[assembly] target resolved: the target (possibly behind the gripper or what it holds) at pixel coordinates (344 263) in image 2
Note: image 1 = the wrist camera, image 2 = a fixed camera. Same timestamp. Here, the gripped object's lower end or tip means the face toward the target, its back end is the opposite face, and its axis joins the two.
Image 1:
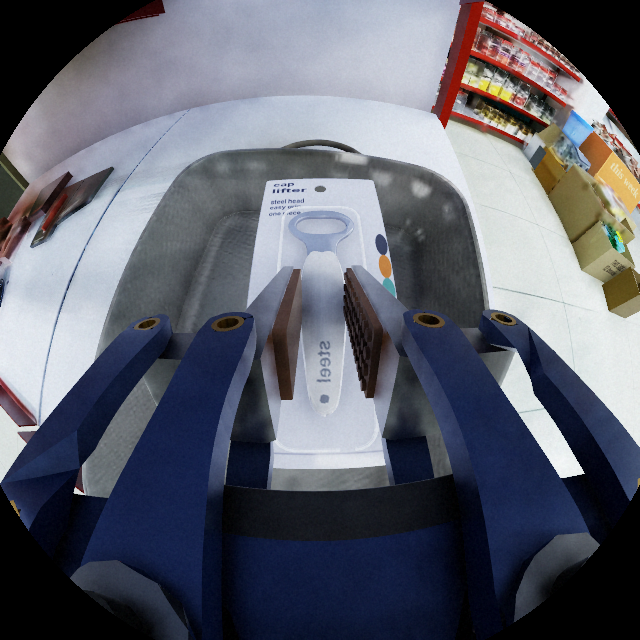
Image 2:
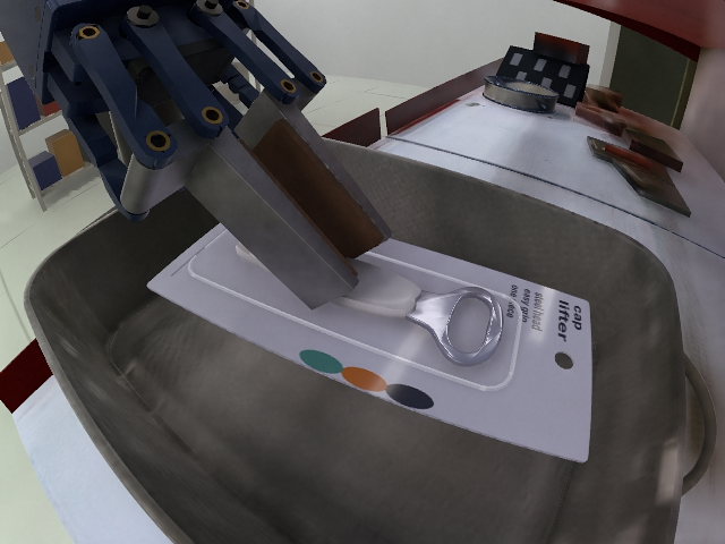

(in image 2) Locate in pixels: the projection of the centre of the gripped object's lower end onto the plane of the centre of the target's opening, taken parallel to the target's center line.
(371, 316)

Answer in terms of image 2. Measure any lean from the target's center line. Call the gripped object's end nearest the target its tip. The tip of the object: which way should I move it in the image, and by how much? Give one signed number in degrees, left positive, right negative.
-2°

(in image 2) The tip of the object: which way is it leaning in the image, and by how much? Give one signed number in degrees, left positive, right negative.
2°

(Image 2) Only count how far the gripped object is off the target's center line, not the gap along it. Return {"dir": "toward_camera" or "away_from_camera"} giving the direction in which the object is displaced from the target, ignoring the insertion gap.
{"dir": "toward_camera"}

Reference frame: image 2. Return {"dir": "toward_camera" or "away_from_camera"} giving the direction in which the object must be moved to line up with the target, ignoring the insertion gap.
{"dir": "away_from_camera"}

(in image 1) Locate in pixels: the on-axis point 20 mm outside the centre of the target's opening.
(265, 325)

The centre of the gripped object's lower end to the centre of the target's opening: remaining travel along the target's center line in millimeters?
9.3 mm

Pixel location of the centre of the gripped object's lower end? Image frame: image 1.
(322, 285)

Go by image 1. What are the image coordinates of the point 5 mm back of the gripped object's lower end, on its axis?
(322, 280)

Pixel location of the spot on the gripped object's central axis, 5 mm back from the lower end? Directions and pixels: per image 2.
(373, 287)

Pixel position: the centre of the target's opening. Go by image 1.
(274, 338)

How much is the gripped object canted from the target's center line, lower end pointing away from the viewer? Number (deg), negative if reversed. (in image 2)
0

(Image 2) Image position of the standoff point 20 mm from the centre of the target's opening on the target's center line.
(343, 223)

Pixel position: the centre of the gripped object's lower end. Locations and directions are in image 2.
(372, 298)

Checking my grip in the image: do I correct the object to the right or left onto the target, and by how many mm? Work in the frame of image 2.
Left, 10.7 mm

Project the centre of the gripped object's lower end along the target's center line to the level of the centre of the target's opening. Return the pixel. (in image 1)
(322, 294)

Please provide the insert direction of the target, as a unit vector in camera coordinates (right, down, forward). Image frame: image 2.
[-0.01, 0.76, 0.65]

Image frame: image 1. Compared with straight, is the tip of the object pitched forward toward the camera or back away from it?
The tip is pitched forward toward the camera.
